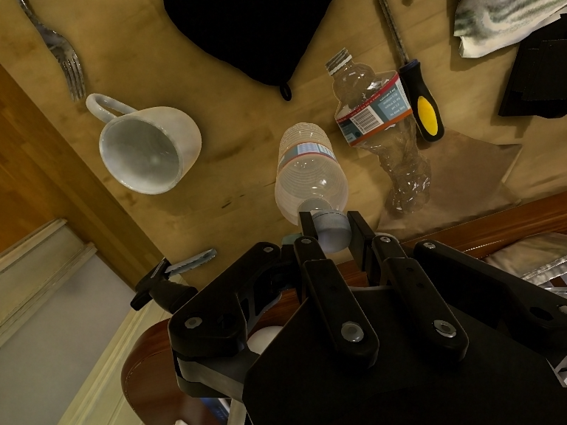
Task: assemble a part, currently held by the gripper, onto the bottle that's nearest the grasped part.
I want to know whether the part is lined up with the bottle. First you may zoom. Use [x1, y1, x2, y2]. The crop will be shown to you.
[270, 150, 370, 250]
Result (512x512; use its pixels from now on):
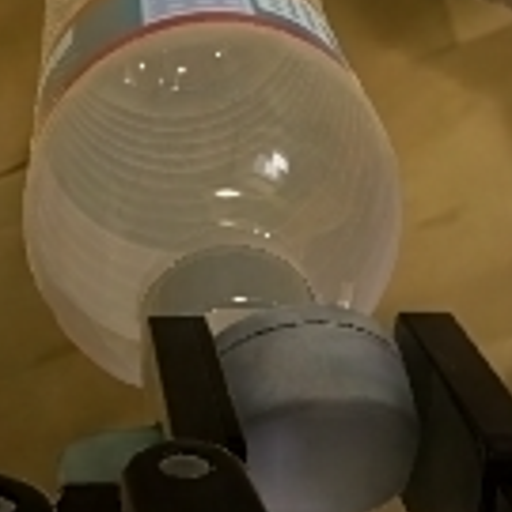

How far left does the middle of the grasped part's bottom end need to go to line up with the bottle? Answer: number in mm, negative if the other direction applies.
7

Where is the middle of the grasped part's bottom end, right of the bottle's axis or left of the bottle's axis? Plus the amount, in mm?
right, 7 mm

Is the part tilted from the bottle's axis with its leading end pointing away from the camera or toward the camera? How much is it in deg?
toward, 15°

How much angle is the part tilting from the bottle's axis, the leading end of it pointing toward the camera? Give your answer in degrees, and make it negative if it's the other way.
15

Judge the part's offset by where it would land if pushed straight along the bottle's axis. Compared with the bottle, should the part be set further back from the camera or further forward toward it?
Further back

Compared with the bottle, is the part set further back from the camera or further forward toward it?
Further forward

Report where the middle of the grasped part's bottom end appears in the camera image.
(293, 375)

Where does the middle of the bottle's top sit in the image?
(236, 380)

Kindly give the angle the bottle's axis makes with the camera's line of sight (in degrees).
33°

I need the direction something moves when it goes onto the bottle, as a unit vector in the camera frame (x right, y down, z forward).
[0.02, -0.50, 0.87]

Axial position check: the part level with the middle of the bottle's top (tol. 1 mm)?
no

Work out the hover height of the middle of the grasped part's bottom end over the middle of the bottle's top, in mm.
13 mm

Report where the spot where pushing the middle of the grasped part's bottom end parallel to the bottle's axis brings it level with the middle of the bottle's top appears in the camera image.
(281, 323)
